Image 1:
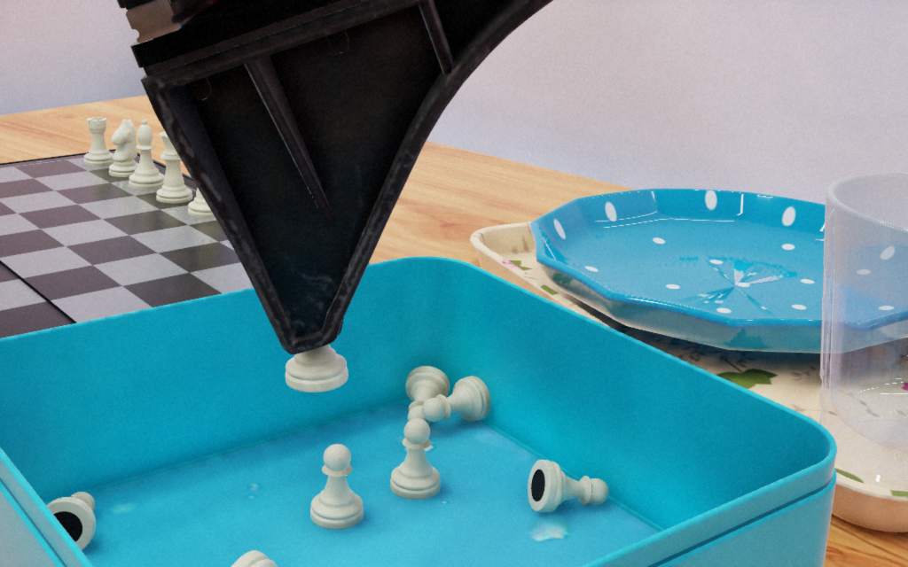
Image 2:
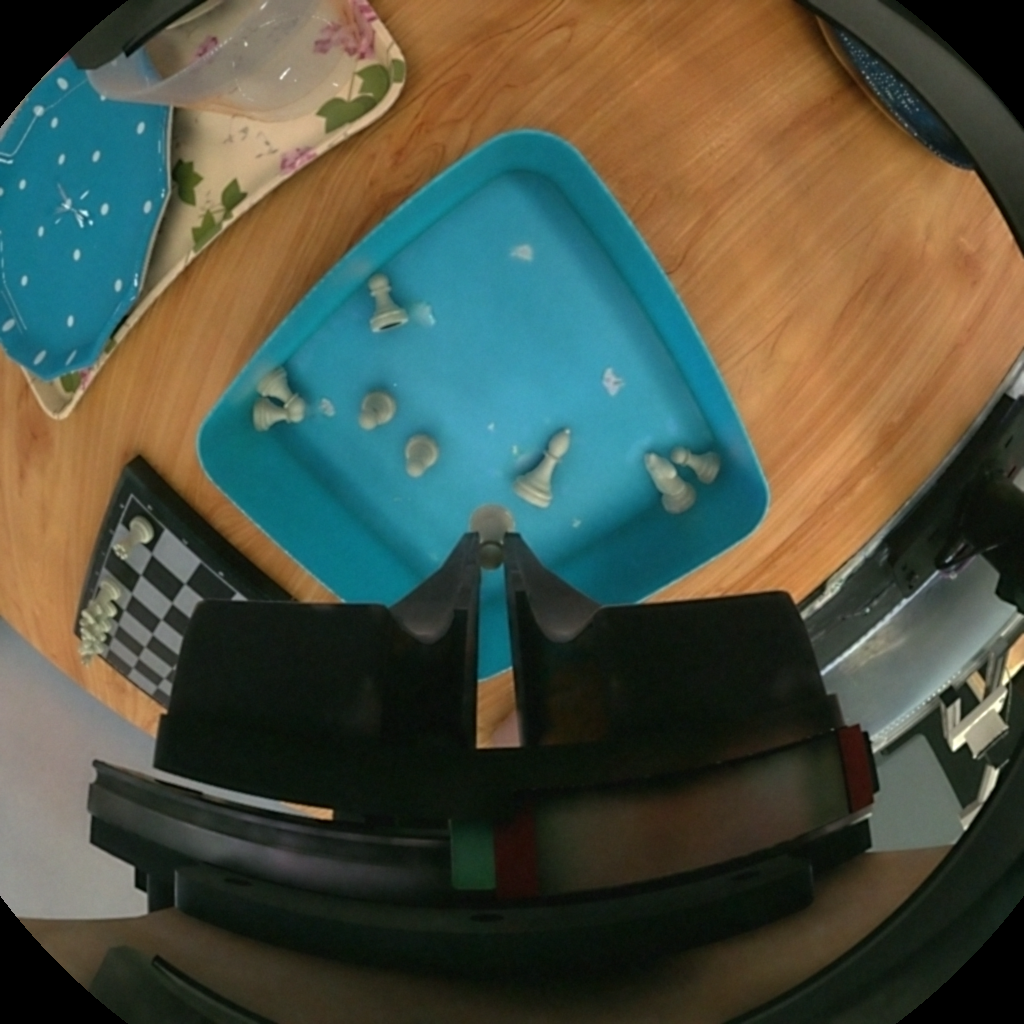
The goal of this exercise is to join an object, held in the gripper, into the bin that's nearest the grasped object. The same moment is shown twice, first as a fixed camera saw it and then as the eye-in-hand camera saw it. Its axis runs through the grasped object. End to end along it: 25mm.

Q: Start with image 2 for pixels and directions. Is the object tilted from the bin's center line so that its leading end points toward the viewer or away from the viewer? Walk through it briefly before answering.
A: If it were straight, the object would be seen about 33° from end-on
It's seen about 36° from end-on
Its back end leans 36 - 33 = 3° away from the viewer, so its leading end points toward the viewer
Answer: toward
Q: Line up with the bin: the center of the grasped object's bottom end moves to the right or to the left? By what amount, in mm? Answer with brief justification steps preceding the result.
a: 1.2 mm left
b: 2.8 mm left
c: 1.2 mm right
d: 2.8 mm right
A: Leading end at (492, 521), bin at (486, 480)
Gap along the axis ≈ 5.2 mm
Pushed straight in, it lands at (492, 513)
Its miss has a component of 7.6 px to the right
Scale that way ≈ 2.73 px/mm
Offset = 7.6 / 2.73 = 2.8 mm
Answer: b
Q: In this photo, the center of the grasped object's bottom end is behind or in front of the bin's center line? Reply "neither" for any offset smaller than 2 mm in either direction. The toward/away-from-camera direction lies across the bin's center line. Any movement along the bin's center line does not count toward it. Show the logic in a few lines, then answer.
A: Image 2: leading end at (492, 521), bin at (486, 480)
Image 1: leading end at (317, 379), bin at (371, 396)
Let g be the gap along the axis, d the offset away from image 2's camera, and s the offset to the right in image 2
s ≈ 2.8 mm
In image 2 it looks 14.9 mm out along the axis: 0.46 g + 0.89 d - 0.02 s = 14.9
In image 1 it looks 4.3 mm out along the axis: 0.9 g + 0.05 d - 0.43 s = 4.3
Solving: g = 5.3 mm, d = 14.0 mm
Answer: behind
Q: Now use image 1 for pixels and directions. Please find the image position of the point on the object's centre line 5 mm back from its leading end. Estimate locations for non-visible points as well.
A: (315, 362)
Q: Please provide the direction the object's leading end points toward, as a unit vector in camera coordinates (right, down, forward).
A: [0.02, 0.94, 0.33]
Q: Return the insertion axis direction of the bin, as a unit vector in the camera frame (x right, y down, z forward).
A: [-0.04, 0.94, 0.34]
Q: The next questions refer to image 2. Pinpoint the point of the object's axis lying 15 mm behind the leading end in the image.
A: (491, 547)
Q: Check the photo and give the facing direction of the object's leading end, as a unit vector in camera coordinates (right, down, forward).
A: [-0.01, -0.57, 0.82]
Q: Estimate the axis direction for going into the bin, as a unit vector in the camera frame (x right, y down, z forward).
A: [-0.02, -0.52, 0.85]
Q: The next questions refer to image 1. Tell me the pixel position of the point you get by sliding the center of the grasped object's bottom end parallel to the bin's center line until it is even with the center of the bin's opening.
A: (317, 398)
